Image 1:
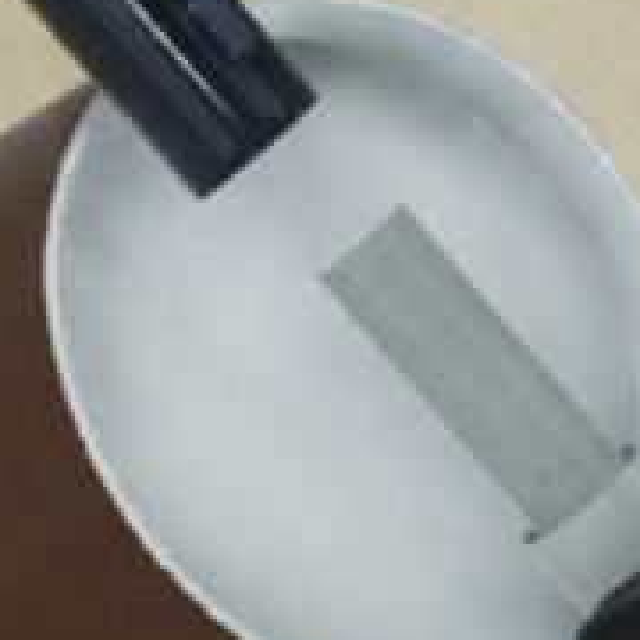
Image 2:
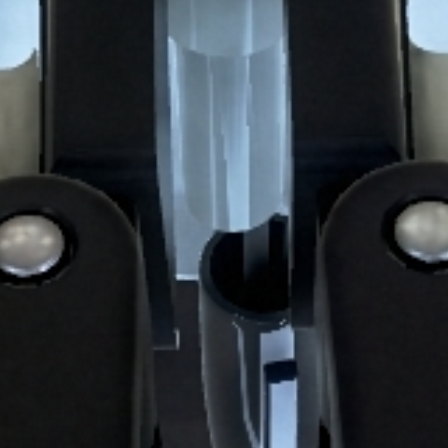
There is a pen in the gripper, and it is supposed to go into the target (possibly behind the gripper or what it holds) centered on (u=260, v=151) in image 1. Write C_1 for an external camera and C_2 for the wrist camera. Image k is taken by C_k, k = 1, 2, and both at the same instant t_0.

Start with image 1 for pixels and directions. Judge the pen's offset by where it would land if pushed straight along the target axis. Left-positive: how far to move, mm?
1.3 mm

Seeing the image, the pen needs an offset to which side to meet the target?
The left

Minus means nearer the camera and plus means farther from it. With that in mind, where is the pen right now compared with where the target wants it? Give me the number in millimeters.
+3.0 mm
